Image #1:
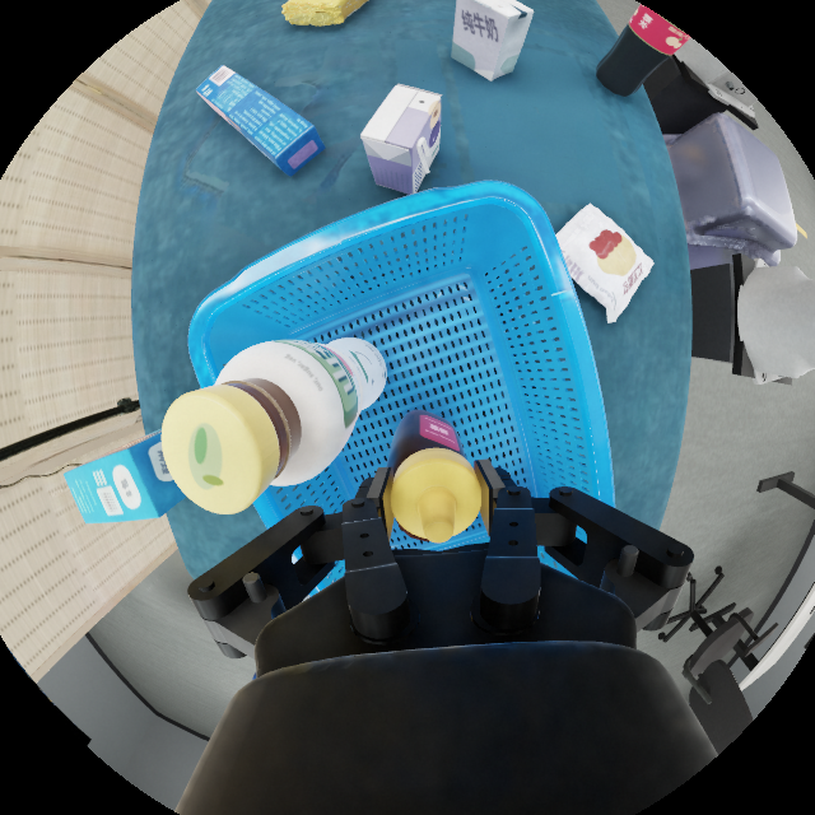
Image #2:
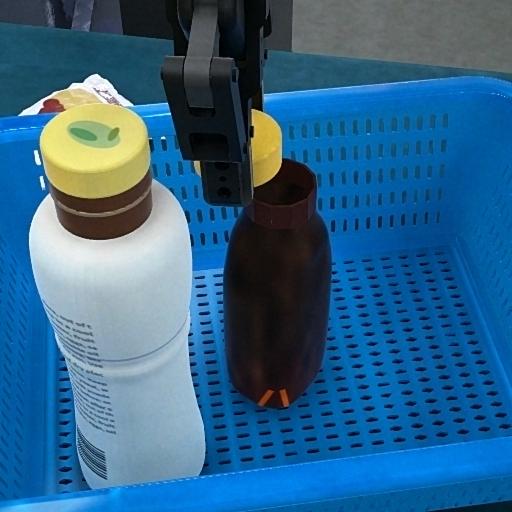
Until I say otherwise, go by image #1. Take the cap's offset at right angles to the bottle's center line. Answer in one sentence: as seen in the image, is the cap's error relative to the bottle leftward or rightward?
Its error is rightward.
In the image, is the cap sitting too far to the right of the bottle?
Yes
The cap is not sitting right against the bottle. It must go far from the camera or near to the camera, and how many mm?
Far from the camera, by 20.3 mm.
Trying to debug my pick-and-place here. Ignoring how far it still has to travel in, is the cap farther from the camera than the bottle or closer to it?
Closer
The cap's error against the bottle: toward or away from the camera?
Toward
